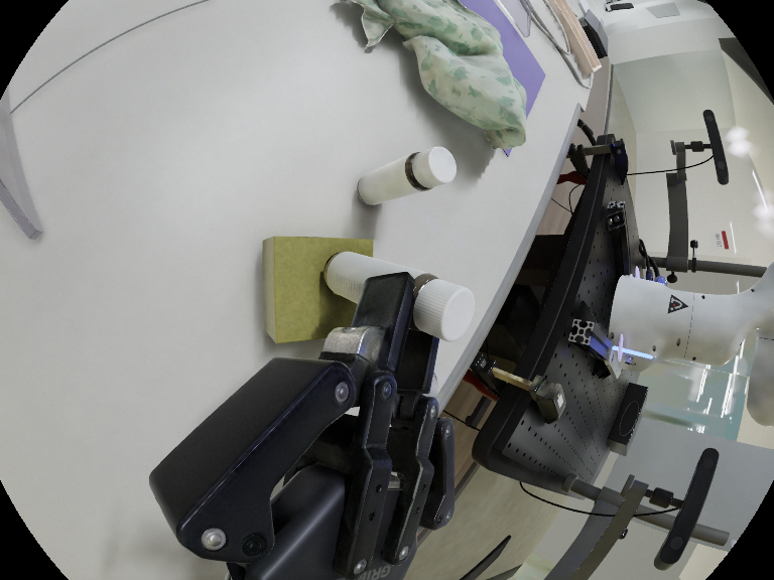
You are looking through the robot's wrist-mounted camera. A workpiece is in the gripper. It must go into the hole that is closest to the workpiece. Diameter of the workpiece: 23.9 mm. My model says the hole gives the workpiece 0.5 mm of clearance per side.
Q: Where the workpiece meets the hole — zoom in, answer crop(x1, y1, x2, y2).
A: crop(300, 200, 510, 410)
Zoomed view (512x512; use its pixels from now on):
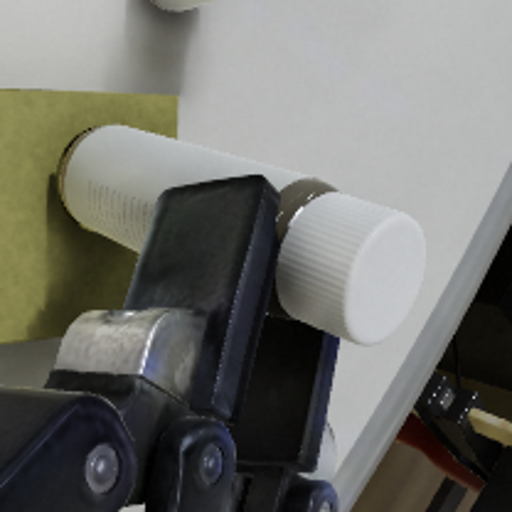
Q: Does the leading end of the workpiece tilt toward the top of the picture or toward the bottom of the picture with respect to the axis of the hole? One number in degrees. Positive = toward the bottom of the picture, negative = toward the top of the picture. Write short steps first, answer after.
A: Leading end at (102, 175)
50 mm back along its center line: (259, 233)
If it were straight, that would be at (229, 188)
The difference has a component of 42.6 px toward the bottom of the picture
At about 5.91 px/mm, that's 42.6 / 5.91 = 7.2 mm
Its back end leans asin(7.2 / 50) = 8° that way, so its leading end points toward the top of the picture
Answer: -8
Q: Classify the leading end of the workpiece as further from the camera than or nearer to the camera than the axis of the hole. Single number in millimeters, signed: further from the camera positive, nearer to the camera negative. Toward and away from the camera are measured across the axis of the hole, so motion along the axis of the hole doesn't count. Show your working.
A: Leading end at (102, 175), hole at (105, 179)
Gap along the axis ≈ 4.2 mm
Pushed straight in, it lands at (94, 174)
Its miss has a component of 11.8 px nearer to the camera
Scale that way ≈ 3.93 px/mm
Offset = 11.8 / 3.93 = 3.0 mm
Answer: -3.0
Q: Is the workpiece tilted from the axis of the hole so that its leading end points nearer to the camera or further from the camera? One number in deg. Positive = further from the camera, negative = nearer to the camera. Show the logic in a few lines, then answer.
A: If it were straight, the workpiece would be seen about 25° from end-on
It's seen about 35° from end-on
Its back end leans 35 - 25 = 10° further from the camera, so its leading end points nearer to the camera
Answer: -10
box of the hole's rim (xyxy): [55, 125, 152, 232]
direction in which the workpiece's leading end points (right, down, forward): [-0.66, -0.25, 0.71]
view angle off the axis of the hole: 25°
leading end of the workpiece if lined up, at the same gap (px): (113, 180)
